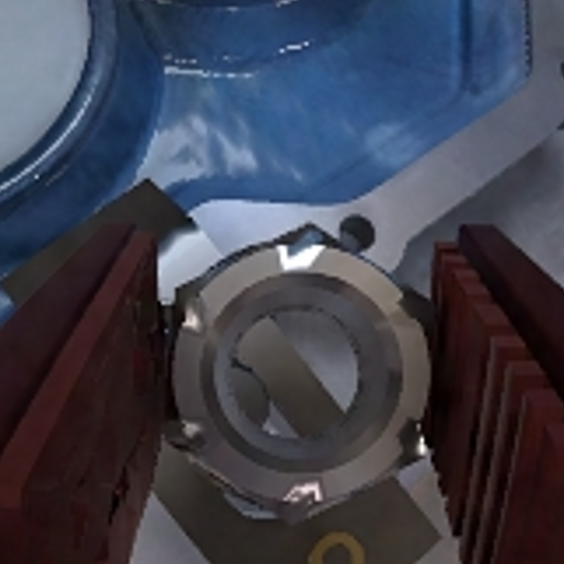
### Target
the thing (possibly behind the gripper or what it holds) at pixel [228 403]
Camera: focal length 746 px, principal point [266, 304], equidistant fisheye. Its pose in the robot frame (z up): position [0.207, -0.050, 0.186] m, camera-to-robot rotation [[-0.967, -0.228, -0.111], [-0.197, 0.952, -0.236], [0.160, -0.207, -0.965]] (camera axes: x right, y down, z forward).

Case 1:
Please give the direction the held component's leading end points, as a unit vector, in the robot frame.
[-0.14, -0.14, -0.98]
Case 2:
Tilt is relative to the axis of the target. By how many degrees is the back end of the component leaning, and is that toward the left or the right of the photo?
10°, toward the left.
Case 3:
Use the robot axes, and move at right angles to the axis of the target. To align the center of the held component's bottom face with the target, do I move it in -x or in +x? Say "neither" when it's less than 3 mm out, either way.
+x
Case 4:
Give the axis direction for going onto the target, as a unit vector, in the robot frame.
[0.00, 0.00, -1.00]
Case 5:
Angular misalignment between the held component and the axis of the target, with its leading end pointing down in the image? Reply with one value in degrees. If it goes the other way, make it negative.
-6
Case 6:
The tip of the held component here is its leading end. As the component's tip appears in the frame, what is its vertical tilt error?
Tip tilted up
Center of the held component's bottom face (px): [294, 374]
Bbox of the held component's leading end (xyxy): [160, 241, 426, 507]
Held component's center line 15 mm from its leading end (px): [298, 373]
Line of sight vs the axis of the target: 8°
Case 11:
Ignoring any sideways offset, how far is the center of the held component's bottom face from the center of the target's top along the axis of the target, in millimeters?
Can't tell exactly when looking along the axis: about 31 to 44 mm. A look from the side would settle it.
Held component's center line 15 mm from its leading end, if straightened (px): [323, 356]
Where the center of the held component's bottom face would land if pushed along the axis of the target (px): [251, 399]
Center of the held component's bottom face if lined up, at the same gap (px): [262, 379]
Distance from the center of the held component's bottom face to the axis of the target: 3.9 mm
